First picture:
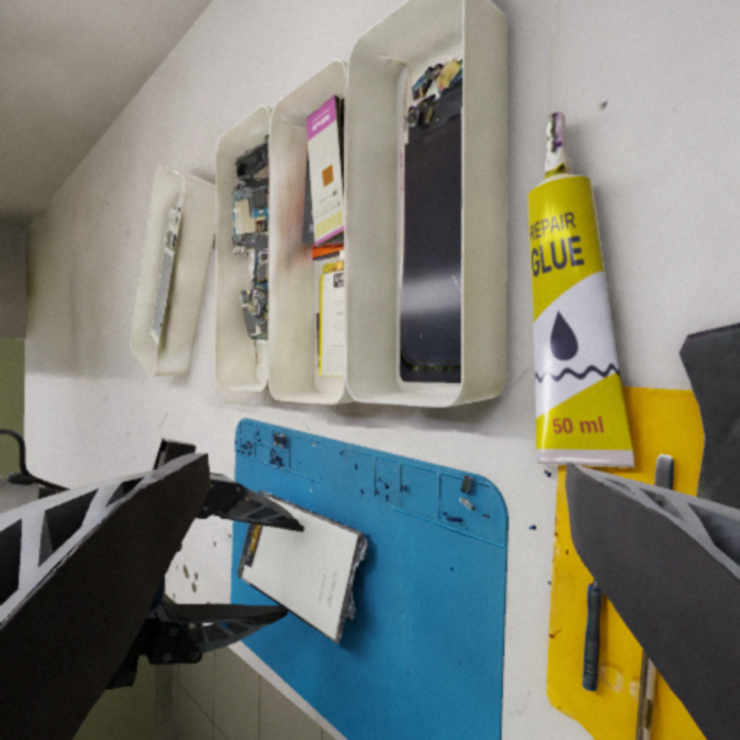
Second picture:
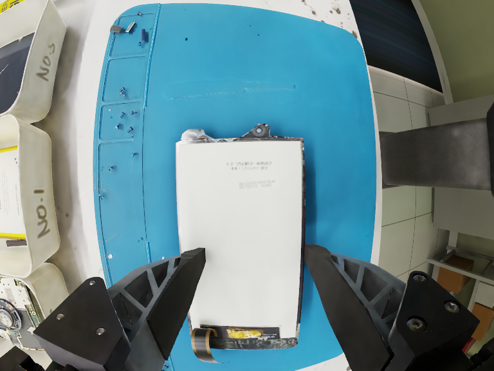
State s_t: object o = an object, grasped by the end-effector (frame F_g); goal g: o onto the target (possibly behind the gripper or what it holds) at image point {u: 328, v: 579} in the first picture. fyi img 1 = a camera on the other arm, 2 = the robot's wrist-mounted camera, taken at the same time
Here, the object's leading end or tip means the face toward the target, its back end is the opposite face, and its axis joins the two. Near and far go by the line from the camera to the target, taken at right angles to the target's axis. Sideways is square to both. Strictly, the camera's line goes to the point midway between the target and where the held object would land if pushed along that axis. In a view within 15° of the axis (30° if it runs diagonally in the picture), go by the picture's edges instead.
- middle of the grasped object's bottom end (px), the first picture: (290,554)
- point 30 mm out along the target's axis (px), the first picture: (292,589)
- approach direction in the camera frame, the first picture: [0.77, 0.01, 0.64]
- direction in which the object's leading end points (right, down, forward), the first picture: [0.72, 0.26, 0.65]
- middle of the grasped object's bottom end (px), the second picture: (241,266)
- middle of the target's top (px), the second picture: (256,215)
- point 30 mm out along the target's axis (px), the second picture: (272,225)
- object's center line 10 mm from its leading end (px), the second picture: (240,273)
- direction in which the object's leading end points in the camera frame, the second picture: [0.03, -0.02, 1.00]
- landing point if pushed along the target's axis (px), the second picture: (236,257)
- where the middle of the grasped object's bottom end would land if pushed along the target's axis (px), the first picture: (308,550)
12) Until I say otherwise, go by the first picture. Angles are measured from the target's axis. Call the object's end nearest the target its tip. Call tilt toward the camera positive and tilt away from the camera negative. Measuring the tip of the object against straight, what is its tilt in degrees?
-8°
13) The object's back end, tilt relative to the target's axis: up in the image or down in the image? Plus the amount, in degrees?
13 degrees up
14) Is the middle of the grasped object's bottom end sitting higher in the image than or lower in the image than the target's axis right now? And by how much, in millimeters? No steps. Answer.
23 mm higher
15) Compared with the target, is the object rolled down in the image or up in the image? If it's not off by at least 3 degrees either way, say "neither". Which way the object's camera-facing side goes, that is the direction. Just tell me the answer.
neither
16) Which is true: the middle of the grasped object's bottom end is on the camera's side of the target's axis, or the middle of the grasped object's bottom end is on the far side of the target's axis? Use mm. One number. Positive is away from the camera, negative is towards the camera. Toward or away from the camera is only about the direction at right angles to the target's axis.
+18
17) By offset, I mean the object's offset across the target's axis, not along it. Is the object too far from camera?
Yes
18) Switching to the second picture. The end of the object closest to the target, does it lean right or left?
It leans right.
